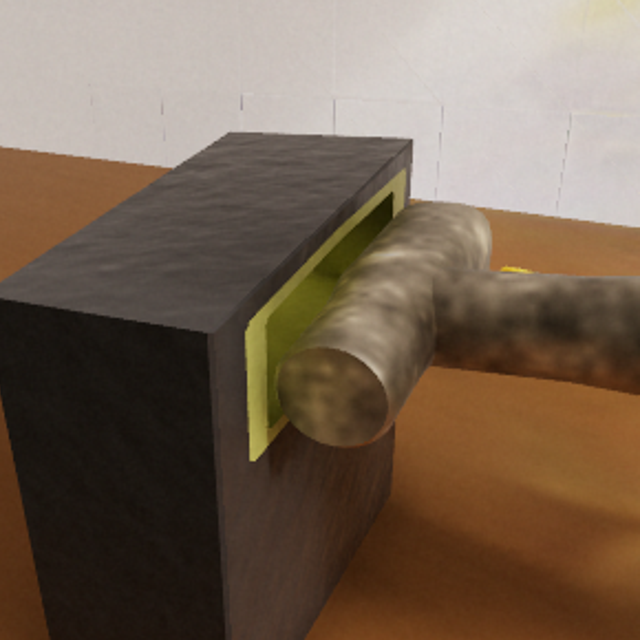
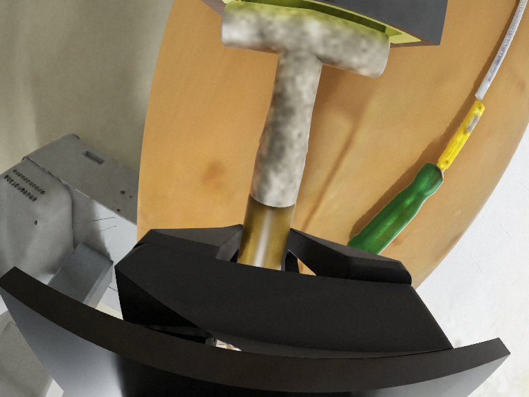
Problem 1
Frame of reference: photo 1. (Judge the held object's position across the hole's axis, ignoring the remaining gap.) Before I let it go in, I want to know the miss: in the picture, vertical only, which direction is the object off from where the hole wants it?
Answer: Down
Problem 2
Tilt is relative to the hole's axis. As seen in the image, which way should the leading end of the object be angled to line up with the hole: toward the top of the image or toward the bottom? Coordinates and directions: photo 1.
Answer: top
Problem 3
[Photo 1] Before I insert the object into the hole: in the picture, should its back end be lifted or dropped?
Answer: Dropped
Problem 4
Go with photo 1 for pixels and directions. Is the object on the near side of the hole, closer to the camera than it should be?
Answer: Yes
